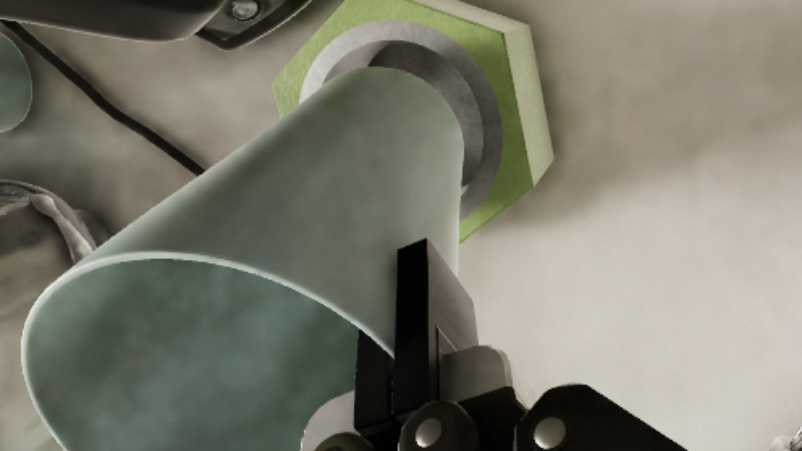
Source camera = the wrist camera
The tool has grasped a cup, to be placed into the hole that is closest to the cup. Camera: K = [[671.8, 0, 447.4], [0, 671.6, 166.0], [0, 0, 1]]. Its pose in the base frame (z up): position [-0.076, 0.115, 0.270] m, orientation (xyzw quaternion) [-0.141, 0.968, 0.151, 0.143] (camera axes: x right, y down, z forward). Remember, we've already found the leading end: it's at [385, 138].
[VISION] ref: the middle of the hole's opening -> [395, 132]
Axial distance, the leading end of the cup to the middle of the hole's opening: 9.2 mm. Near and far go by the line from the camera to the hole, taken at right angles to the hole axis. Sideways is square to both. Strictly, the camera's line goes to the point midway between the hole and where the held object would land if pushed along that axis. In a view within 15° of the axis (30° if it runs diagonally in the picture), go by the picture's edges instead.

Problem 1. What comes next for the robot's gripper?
Swing the cup's tail end 17° toward the top of the picture, pivoting on its leading end. Then slide it straight in.
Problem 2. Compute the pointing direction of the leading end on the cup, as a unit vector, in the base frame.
[0.21, -0.20, -0.96]
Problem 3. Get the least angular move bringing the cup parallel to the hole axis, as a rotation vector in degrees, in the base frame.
[12, 12, 0]
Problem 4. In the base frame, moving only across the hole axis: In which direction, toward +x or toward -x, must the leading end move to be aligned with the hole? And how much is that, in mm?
+x, 0.2 mm
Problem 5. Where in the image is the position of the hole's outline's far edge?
[326, 168]
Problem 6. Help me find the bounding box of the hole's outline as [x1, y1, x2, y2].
[314, 40, 482, 218]
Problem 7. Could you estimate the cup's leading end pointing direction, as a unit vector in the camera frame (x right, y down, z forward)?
[0.16, -0.49, 0.85]
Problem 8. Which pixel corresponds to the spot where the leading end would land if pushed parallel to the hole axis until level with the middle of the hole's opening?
[395, 133]
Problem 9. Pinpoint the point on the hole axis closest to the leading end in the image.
[385, 137]
